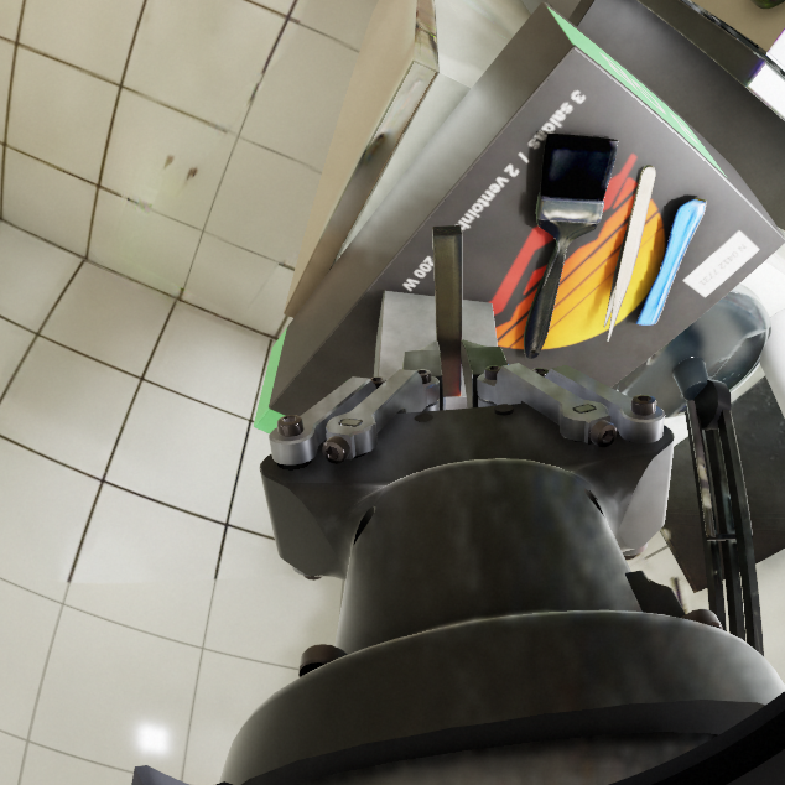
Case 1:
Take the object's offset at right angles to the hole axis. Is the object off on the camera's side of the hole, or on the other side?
the other side
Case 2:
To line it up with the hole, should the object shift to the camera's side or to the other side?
the camera's side
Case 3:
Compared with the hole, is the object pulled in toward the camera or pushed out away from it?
Pushed out
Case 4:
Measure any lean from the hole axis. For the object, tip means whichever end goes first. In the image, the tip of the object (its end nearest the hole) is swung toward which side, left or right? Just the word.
right
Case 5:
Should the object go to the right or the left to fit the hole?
It should go to the right.
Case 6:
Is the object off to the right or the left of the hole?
It's off to the left.
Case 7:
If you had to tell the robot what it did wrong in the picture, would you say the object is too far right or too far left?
I'd say it's too far left.
